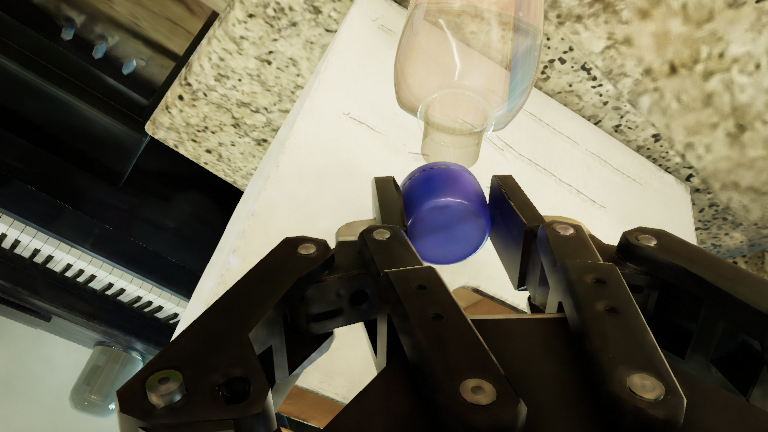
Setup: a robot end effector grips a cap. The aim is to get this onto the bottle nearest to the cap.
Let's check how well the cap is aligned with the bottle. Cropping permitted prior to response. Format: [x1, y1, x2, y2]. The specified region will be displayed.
[350, 90, 560, 300]
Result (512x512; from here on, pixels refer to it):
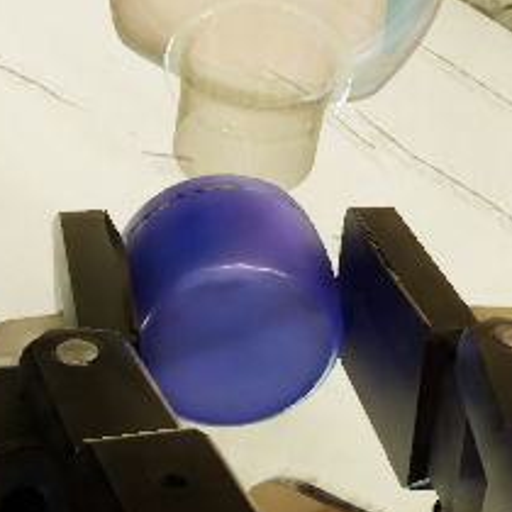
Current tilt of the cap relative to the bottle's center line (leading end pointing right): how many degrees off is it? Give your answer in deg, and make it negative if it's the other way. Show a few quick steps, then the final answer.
Leading end at x=214, y=258
20 mm back along its center line: x=235, y=344
If it were straight, that would be at x=194, y=371
The difference has a component of 35.5 px right
At about 7.49 px/mm, that's 35.5 / 7.49 = 4.7 mm
Its rear end leans asin(4.7 / 20) = 14° that way, so its leading end points left
Final answer: -14
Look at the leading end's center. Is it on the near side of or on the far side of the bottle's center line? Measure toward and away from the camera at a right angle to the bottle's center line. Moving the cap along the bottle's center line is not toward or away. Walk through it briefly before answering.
Leading end at x=214, y=258, bottle at x=242, y=153
Gap along the axis ≈ 27.4 mm
Pushed straight on, it lands at x=237, y=125
Its miss has a component of 26.3 px to the near side
Scale that way ≈ 4.41 px/mm
Offset = 26.3 / 4.41 = 6.0 mm
Final answer: near side
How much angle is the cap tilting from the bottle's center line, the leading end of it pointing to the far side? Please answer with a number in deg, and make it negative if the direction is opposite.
18
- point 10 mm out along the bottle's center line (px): x=235, y=198
